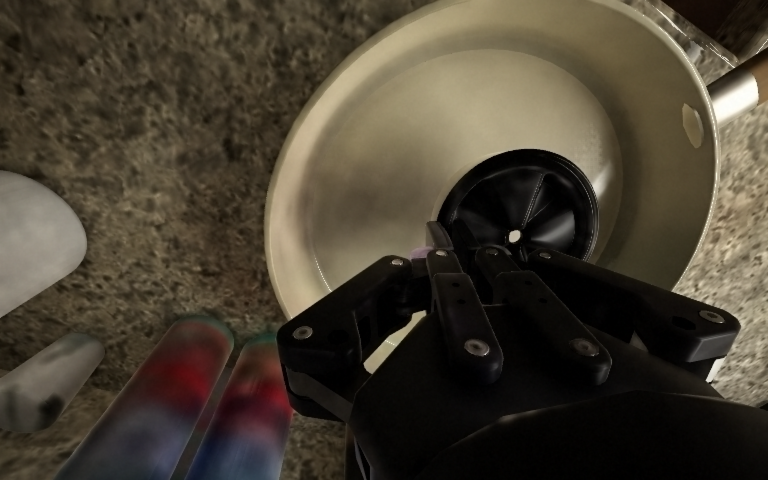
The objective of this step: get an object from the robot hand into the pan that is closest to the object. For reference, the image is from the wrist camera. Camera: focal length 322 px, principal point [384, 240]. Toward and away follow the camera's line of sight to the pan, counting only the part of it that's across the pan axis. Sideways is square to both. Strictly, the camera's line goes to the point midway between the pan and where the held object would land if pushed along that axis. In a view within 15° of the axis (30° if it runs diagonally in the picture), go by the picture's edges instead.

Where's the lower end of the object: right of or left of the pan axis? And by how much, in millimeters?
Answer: right, 16.4 mm
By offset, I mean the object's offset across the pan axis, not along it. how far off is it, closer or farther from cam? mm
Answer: closer, 17.4 mm
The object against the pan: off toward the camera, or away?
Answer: toward the camera
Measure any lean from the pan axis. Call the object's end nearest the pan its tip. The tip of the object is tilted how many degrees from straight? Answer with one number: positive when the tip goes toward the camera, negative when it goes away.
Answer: -4.4°
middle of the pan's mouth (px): [491, 257]
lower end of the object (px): [499, 225]
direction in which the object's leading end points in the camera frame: [-0.03, -0.36, 0.93]
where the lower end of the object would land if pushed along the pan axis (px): [497, 223]
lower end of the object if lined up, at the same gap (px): [493, 260]
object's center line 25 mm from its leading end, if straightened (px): [517, 243]
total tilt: 4.7 degrees
